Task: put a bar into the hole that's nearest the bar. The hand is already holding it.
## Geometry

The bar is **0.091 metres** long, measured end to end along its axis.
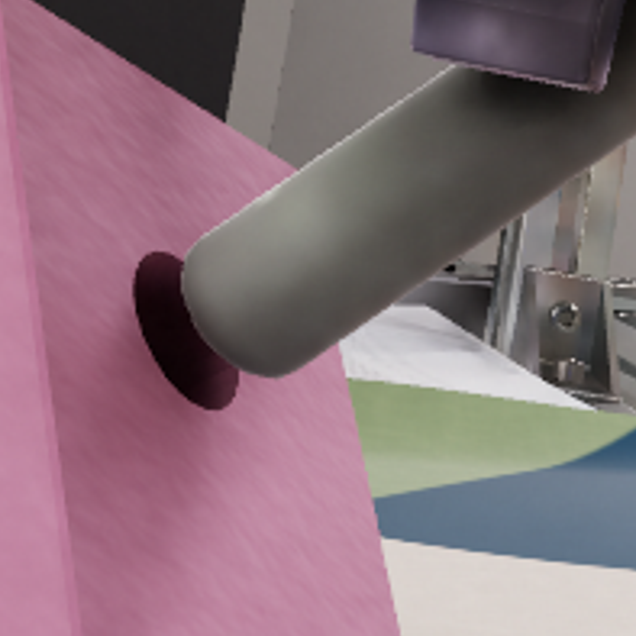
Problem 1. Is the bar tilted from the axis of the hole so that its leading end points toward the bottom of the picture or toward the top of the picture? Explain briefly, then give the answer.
Leading end at (207, 333)
30 mm back along its center line: (468, 153)
If it were straight, that would be at (484, 199)
The difference has a component of 48.6 px toward the top of the picture
At about 10.33 px/mm, that's 48.6 / 10.33 = 4.7 mm
Its tail end leans asin(4.7 / 30) = 9° that way, so its leading end points toward the bottom of the picture
=> Down
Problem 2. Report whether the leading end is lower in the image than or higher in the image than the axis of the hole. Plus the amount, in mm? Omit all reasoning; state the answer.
1.1 mm lower
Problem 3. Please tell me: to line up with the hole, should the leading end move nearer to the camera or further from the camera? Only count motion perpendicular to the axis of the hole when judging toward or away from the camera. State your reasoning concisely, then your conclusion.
Leading end at (207, 333), hole at (187, 330)
Gap along the axis ≈ 3.2 mm
Pushed straight in, it lands at (178, 347)
Its miss has a component of 16.2 px nearer to the camera
Scale that way ≈ 5.07 px/mm
Offset = 16.2 / 5.07 = 3.2 mm
=> Further
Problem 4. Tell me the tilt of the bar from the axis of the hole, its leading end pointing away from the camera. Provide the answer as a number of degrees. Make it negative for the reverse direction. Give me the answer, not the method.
-8
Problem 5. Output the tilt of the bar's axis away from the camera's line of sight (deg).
72
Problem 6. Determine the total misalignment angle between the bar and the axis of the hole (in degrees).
12
